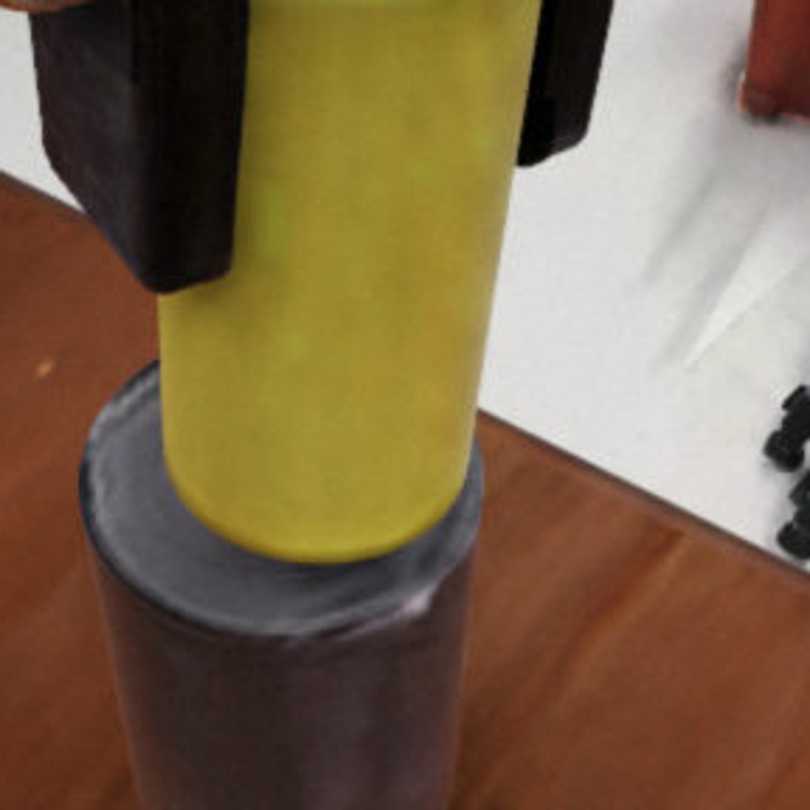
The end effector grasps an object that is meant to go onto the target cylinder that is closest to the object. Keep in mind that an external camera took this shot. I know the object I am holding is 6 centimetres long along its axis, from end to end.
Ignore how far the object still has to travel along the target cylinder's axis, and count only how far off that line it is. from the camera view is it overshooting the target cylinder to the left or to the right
to the right
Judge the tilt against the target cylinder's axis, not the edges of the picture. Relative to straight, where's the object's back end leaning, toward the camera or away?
It's leaning away from the camera.
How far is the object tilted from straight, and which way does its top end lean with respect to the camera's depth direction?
3 degrees, top end away from the camera
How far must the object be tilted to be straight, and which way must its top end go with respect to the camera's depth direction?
3 degrees, top end toward the camera
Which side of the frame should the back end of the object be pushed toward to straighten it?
Left
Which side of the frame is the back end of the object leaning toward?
Right
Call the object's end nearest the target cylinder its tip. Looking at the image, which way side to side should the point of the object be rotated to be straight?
Right
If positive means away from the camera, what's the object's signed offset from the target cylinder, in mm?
-8.3 mm
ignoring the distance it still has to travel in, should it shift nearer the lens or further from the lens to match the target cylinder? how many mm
further from the lens, 8.3 mm
